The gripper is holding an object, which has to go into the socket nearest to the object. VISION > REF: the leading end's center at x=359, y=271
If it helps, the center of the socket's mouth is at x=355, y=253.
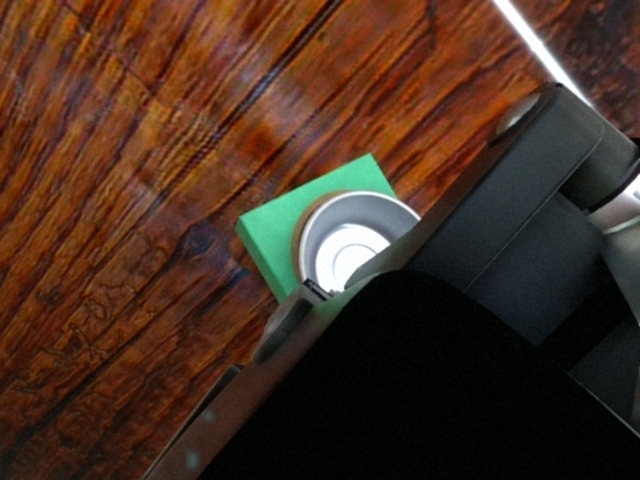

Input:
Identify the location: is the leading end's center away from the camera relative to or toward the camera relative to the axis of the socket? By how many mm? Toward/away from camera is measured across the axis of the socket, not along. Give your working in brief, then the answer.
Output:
Leading end at x=359, y=271, socket at x=355, y=253
Gap along the axis ≈ 4.1 mm
Pushed straight in, it lands at x=355, y=272
Its miss has a component of 5.5 px toward the camera
Scale that way ≈ 1.58 px/mm
Offset = 5.5 / 1.58 = 3.5 mm
Final answer: toward, 3.5 mm
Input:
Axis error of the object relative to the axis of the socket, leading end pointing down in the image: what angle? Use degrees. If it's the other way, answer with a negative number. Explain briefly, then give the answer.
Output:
Leading end at x=359, y=271
10 mm back along its center line: x=367, y=266
If it were straight, that would be at x=368, y=269
The difference has a component of 2.5 px up in the image
At about 1.97 px/mm, that's 2.5 / 1.97 = 1.3 mm
Its back end leans asin(1.3 / 10) = 7° that way, so its leading end points down in the image
Final answer: 7
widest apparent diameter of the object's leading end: 102 px
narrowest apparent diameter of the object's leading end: 90 px
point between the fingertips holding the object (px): x=334, y=317
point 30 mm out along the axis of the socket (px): x=384, y=242
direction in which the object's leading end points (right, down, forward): [-0.29, 0.32, 0.90]
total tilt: 7°
